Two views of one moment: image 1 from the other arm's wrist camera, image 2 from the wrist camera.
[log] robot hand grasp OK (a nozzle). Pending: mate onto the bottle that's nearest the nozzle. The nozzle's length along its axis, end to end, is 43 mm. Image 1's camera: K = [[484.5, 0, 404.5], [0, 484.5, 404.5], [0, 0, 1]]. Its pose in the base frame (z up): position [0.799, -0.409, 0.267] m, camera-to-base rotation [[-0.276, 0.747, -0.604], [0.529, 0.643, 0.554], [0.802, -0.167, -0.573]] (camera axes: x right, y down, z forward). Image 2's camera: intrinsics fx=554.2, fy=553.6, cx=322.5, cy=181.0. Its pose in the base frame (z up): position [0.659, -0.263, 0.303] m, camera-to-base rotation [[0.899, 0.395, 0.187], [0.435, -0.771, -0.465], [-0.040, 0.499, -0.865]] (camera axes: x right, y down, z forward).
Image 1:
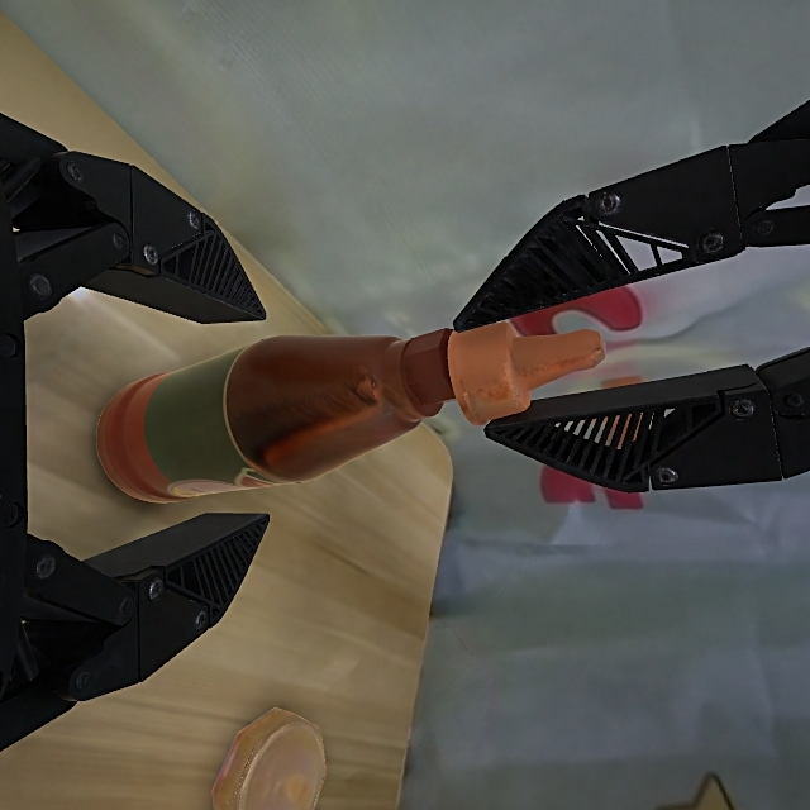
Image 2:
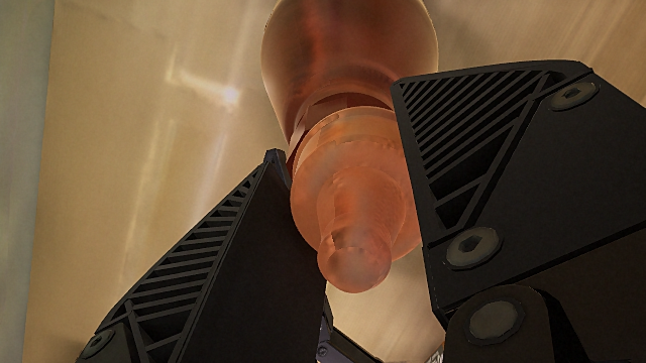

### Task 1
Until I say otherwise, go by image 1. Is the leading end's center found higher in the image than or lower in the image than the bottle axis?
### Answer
lower
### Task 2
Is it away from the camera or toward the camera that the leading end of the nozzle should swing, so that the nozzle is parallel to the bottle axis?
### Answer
away
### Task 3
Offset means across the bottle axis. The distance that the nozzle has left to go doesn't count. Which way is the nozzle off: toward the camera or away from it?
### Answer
Toward the camera, 2 mm.
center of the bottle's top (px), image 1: (458, 363)
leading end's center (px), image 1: (466, 377)
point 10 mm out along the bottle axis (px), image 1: (485, 356)
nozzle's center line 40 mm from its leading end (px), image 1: (595, 347)
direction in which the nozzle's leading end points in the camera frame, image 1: [-0.88, 0.19, 0.43]
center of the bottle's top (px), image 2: (340, 169)
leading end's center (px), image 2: (365, 175)
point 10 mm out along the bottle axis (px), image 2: (339, 192)
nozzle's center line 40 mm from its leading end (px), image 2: (355, 265)
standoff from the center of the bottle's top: 3 mm
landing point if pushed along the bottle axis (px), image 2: (365, 169)
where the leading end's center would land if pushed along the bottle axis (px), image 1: (459, 379)
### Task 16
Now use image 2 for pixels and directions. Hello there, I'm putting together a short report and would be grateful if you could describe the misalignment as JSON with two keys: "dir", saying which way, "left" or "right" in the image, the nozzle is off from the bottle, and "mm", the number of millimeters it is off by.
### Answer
{"dir": "right", "mm": 6}
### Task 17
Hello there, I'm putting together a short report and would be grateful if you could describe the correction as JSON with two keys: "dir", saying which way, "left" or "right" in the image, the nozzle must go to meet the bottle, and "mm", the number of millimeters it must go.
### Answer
{"dir": "left", "mm": 6}
